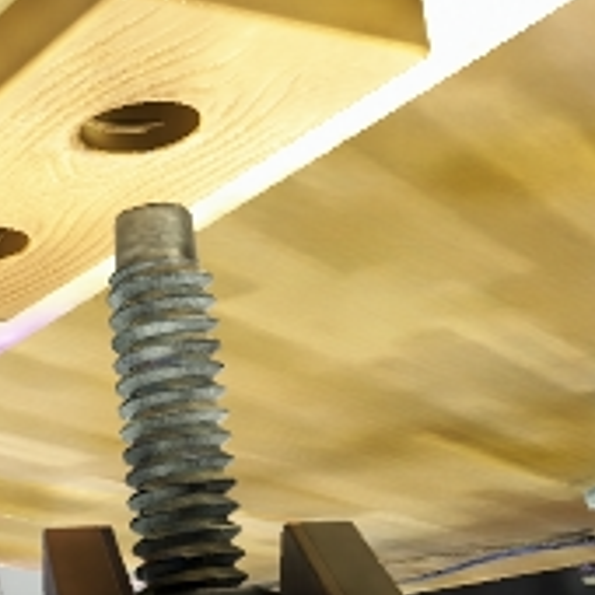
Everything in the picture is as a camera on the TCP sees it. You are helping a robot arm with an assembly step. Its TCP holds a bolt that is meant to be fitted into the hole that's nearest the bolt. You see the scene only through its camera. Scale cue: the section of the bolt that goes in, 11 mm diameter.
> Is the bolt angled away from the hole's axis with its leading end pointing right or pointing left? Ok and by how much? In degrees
1 degree right
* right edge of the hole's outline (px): (202, 120)
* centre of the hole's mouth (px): (140, 129)
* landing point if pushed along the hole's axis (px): (139, 121)
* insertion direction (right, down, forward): [-0.07, -0.95, 0.29]
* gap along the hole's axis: 11 mm
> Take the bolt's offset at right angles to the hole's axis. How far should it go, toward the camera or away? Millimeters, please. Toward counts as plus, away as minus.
-2 mm
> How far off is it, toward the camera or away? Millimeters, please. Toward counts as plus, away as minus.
+2 mm
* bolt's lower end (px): (151, 213)
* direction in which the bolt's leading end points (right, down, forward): [-0.06, -0.96, 0.26]
